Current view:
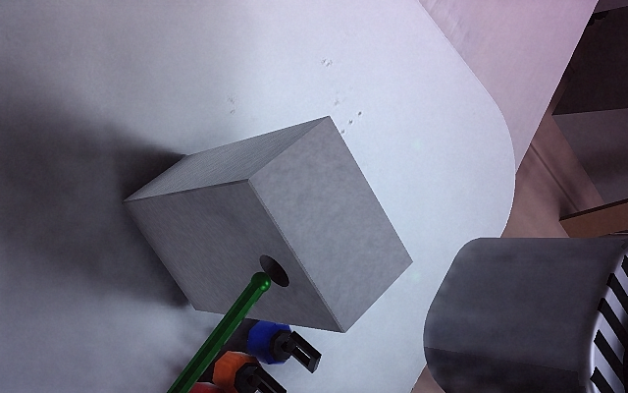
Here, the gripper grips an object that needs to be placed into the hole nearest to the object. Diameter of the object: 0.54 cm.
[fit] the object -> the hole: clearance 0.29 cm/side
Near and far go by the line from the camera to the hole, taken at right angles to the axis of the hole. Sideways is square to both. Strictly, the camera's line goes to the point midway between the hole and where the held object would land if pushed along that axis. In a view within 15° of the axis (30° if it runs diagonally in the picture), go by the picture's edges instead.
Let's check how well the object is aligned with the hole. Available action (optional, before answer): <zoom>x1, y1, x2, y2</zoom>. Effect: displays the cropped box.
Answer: <zoom>110, 150, 320, 360</zoom>
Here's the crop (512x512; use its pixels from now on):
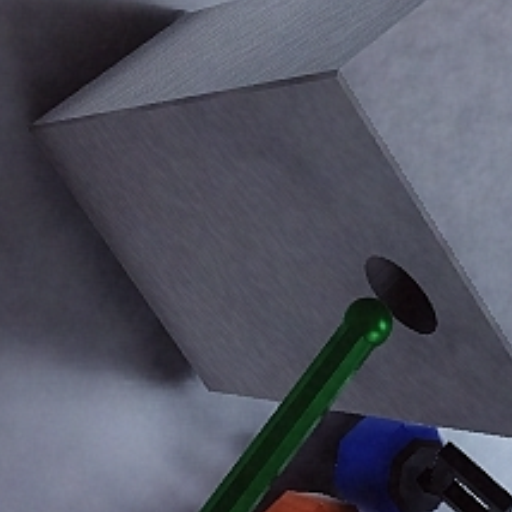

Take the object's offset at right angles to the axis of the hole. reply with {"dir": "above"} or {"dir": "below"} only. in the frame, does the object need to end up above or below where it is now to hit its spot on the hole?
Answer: {"dir": "below"}

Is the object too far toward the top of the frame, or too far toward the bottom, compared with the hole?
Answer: Too far toward the top

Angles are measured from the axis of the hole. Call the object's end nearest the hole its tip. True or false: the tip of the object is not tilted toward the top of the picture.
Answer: False

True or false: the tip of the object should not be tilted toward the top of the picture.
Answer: True

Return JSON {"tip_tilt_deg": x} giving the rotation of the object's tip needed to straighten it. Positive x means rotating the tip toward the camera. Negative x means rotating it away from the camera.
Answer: {"tip_tilt_deg": -15.6}

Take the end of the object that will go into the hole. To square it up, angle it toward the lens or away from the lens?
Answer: Away from the lens

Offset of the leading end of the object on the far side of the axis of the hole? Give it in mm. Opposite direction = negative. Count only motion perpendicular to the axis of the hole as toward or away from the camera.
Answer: -9.6
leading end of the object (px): (383, 302)
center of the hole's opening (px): (400, 295)
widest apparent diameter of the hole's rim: 99 px
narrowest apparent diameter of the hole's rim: 40 px
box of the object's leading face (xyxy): [365, 288, 401, 316]
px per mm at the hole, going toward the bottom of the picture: 9.0
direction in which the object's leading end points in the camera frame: [0.59, -0.77, 0.25]
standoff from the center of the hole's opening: 6.2 mm
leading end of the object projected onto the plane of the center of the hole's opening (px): (423, 266)
